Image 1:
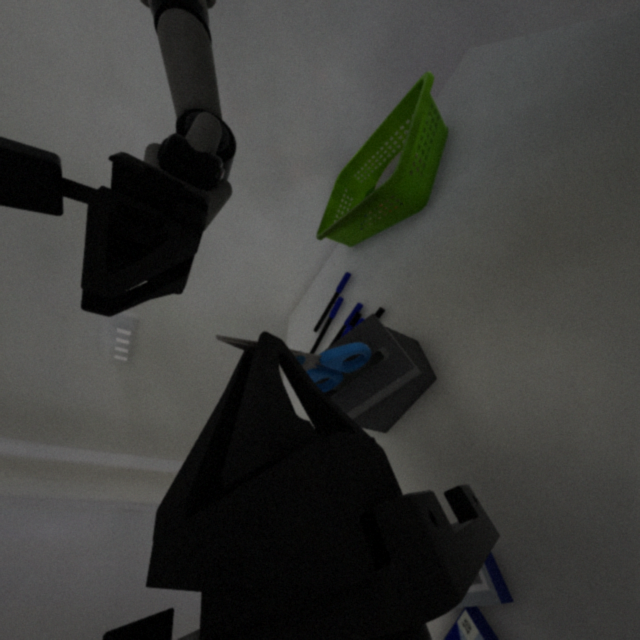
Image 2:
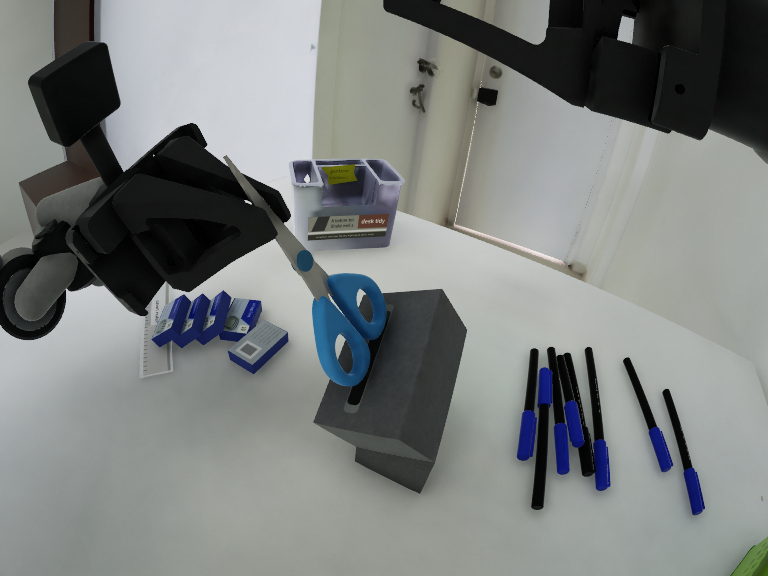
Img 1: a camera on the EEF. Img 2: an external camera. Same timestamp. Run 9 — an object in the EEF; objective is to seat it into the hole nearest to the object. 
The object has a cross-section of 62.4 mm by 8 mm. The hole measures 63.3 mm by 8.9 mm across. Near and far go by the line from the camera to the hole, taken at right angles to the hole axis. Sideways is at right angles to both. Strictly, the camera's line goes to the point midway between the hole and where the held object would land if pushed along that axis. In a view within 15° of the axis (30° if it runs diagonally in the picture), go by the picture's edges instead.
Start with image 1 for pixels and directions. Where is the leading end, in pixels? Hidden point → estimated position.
[347, 372]

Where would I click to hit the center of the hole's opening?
[352, 374]

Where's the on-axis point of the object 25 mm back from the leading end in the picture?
[333, 369]

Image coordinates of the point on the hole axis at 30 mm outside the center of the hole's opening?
[339, 371]

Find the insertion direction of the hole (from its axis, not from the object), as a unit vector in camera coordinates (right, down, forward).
[0.46, 0.28, 0.84]

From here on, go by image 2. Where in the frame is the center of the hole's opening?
[369, 355]

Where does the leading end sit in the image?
[371, 349]

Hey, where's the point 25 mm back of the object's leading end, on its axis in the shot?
[351, 324]

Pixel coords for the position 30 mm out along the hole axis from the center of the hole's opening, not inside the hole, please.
[341, 328]

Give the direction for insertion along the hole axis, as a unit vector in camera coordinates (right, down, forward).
[0.48, 0.61, 0.64]

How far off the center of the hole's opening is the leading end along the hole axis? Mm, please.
3.9 mm

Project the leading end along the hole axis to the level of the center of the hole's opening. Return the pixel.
[374, 352]

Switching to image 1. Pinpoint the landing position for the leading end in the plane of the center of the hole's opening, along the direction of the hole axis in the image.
[349, 373]

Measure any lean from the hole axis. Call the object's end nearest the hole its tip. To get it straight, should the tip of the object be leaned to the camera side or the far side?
Lean it 5° to the far side.

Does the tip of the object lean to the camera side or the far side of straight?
It leans to the camera side, by 5°.

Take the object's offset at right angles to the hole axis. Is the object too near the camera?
No

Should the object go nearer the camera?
Yes
